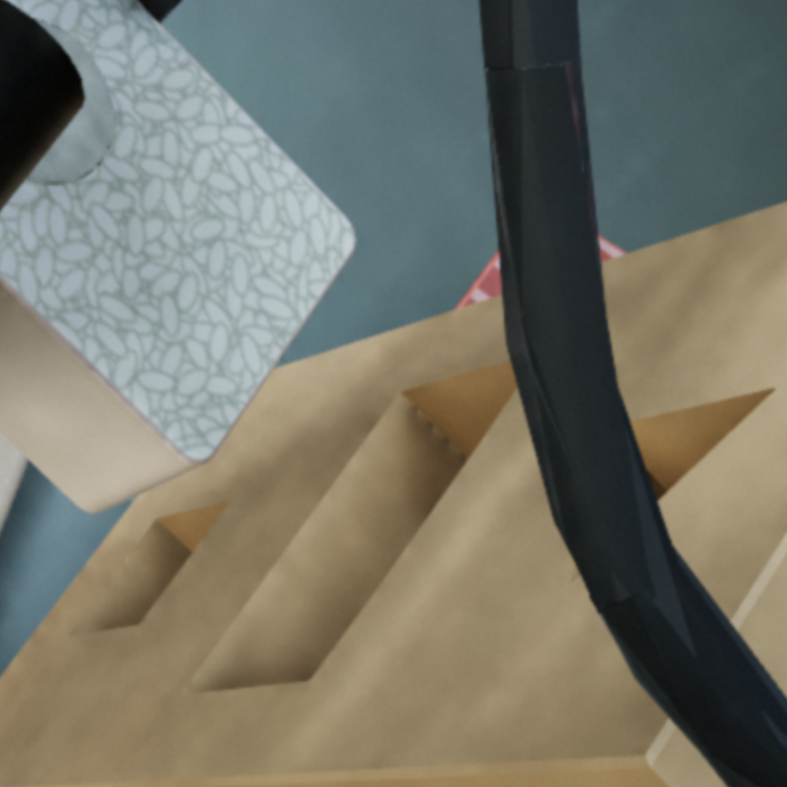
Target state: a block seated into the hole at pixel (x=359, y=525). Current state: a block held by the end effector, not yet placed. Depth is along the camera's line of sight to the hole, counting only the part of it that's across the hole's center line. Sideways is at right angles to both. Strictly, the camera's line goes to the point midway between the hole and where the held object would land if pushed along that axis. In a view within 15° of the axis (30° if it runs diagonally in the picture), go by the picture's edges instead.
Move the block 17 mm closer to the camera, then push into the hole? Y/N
No. Turn the block 10° clockwise, as seen from its rear end. Then make that move, and push it straight in.
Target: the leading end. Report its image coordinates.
[232, 380]
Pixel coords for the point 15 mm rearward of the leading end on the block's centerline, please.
[129, 278]
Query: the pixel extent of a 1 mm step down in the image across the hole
10.2
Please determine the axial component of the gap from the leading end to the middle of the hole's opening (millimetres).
15
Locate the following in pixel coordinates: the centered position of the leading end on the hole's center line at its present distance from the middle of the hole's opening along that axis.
[254, 421]
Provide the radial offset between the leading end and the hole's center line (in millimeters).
17
